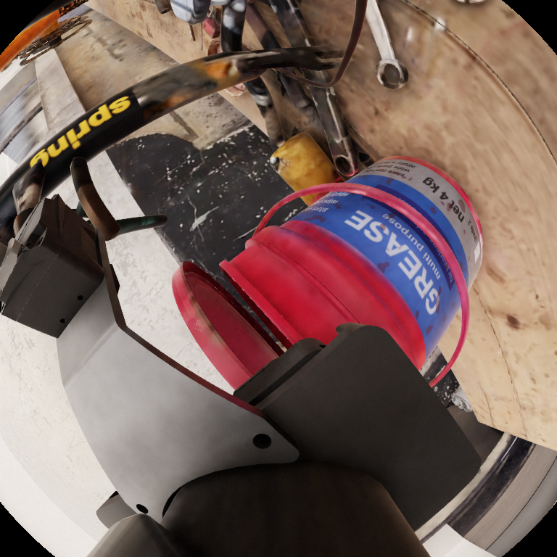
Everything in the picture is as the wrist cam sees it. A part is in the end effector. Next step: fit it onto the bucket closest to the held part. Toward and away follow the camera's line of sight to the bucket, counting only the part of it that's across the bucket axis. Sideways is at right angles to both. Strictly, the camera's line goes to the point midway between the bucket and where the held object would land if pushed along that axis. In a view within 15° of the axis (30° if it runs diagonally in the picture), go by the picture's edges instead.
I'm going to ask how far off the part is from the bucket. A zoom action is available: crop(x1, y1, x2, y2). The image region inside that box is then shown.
crop(200, 180, 510, 490)
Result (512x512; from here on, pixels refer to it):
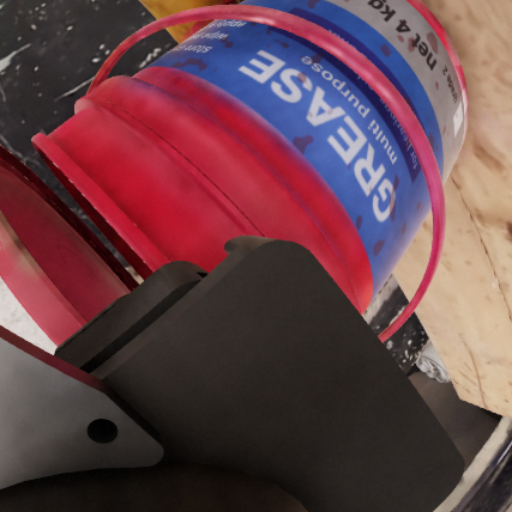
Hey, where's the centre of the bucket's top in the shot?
(154, 286)
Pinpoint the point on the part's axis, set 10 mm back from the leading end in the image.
(92, 284)
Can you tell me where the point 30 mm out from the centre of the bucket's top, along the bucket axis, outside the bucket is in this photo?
(112, 322)
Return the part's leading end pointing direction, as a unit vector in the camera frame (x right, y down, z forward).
[0.75, -0.66, 0.08]
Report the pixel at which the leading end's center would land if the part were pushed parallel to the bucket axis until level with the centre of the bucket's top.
(125, 255)
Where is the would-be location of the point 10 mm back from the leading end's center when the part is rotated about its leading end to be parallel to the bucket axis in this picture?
(92, 284)
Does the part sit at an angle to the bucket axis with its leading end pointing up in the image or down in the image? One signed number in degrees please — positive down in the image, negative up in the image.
+0.2
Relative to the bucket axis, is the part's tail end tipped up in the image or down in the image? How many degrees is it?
0.2 degrees up
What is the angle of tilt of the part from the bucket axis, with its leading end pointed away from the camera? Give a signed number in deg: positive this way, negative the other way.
-5.8
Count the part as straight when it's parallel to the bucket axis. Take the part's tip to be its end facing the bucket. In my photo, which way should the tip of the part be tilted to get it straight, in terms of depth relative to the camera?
Away from the camera
